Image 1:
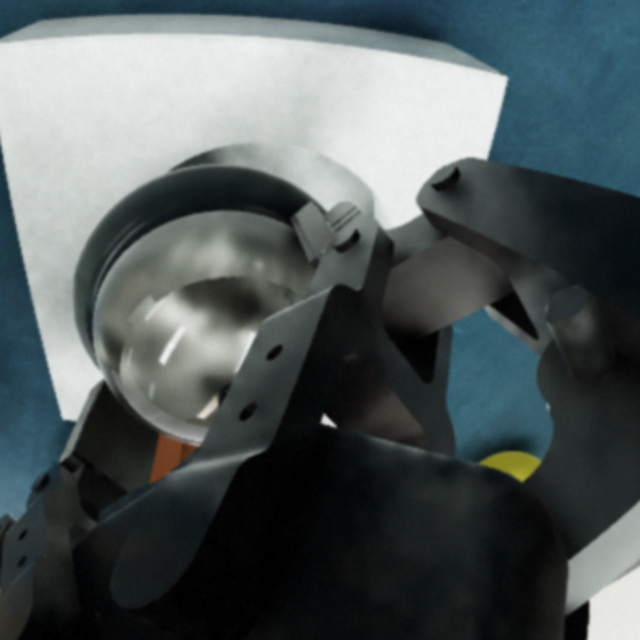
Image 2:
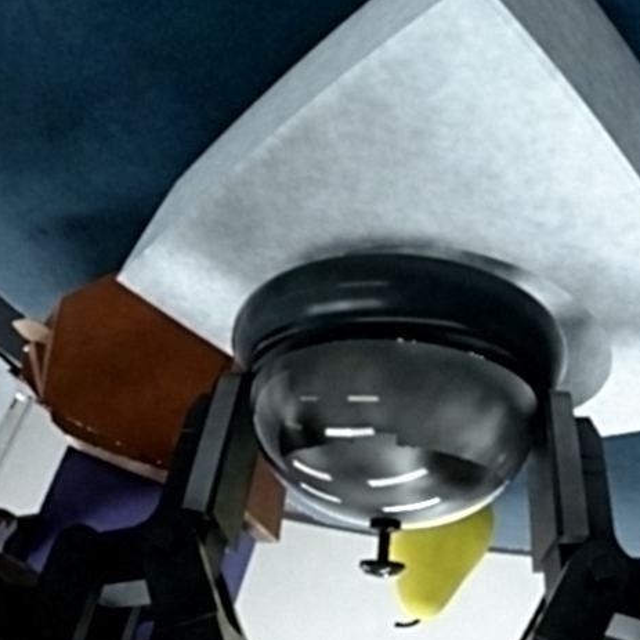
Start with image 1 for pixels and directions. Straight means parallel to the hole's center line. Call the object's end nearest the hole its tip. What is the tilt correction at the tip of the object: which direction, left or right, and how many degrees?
Right, 7°
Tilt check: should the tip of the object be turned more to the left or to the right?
right
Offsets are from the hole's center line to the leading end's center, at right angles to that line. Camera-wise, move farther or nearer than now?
Nearer
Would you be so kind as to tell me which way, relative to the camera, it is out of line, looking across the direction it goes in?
Away from the camera
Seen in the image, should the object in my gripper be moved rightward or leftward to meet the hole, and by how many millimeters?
Rightward, 12.7 mm
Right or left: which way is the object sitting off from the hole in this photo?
left
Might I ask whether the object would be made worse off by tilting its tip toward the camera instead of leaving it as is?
No
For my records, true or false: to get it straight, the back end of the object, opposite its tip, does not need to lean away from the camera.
False
